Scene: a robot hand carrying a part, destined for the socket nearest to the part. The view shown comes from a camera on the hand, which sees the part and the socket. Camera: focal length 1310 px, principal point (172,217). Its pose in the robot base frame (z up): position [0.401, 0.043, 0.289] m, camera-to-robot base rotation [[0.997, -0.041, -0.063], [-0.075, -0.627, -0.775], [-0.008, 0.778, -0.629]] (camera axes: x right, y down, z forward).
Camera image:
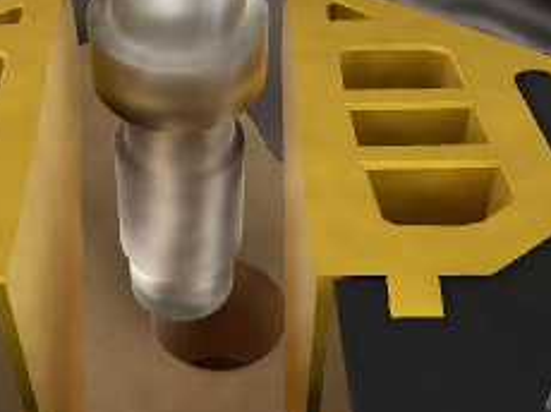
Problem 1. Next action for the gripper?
Move the part 5.1 mm right and 3.0 mm to the near side. Then guide it straight in.

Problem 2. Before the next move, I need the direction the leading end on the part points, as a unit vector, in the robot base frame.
[-0.06, -1.00, 0.01]

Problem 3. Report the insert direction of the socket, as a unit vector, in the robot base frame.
[-0.06, -1.00, 0.00]

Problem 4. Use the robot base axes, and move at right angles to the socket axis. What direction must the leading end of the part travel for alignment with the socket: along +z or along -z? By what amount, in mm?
+z, 3.0 mm

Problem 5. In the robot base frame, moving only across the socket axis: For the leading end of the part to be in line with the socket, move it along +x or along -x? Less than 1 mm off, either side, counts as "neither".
+x
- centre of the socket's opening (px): (218,312)
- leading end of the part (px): (181,282)
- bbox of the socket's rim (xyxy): [150, 257, 287, 371]
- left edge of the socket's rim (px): (149,312)
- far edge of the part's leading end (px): (182,242)
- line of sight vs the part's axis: 37 degrees
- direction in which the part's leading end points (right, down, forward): [0.01, 0.64, 0.77]
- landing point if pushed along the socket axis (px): (182,295)
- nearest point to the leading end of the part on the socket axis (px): (218,299)
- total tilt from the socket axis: 1 degree
